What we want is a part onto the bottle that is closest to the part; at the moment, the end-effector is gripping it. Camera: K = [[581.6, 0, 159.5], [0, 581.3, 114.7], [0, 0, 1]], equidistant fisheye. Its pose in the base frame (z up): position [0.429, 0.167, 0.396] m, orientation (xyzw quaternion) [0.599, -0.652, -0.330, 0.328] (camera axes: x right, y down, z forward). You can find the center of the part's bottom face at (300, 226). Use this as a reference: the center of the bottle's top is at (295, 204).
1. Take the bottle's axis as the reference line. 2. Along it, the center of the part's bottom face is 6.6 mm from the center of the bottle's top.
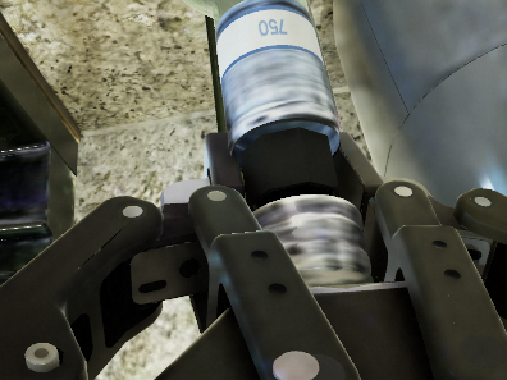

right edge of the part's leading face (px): (361, 216)
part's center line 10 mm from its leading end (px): (305, 264)
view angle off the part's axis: 62 deg
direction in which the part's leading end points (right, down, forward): [0.02, -0.77, 0.64]
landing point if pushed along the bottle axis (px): (296, 201)
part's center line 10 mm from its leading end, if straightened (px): (306, 265)
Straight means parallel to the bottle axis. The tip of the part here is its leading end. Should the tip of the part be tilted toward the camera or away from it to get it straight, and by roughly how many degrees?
Toward the camera, 6°
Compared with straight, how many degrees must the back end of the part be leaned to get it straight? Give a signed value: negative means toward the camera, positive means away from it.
+6°
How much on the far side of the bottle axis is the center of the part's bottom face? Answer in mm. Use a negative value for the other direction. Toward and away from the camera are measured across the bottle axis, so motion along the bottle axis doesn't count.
-1.7
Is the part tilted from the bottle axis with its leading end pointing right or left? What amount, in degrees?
1 deg right
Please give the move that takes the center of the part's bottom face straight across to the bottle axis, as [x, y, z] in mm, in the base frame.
[-1.8, 0.2, 0.0]
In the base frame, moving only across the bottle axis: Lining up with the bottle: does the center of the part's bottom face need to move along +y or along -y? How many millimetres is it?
0.2 mm +y
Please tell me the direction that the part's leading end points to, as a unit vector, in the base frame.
[-0.10, -0.04, -0.99]
